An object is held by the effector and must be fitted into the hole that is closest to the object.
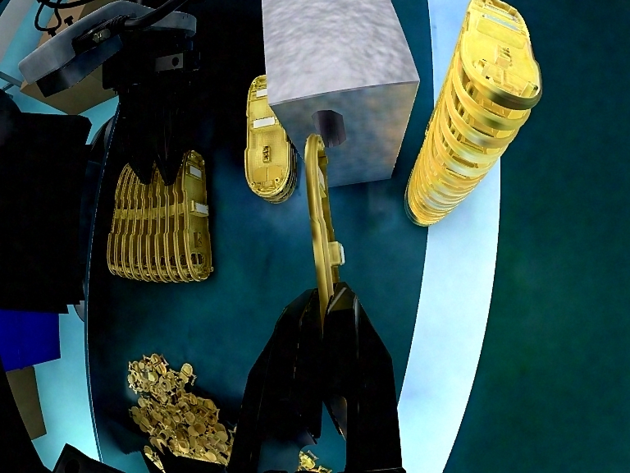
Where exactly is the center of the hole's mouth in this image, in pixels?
[331, 130]

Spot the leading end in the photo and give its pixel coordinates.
[315, 138]

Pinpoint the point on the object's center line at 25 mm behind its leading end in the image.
[322, 198]

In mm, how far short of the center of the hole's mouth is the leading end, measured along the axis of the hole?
3.6 mm

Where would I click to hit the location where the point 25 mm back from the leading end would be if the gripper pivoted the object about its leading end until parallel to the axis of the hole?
[323, 198]

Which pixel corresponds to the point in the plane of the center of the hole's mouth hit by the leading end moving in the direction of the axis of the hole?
[314, 130]

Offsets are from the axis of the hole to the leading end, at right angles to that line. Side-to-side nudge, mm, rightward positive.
6.7 mm

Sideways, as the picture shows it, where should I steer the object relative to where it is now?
Further right

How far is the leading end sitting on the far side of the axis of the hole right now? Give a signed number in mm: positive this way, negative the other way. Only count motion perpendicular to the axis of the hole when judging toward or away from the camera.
-2.1

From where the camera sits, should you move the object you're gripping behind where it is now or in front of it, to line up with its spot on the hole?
Behind

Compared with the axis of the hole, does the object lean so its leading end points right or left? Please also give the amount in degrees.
0°
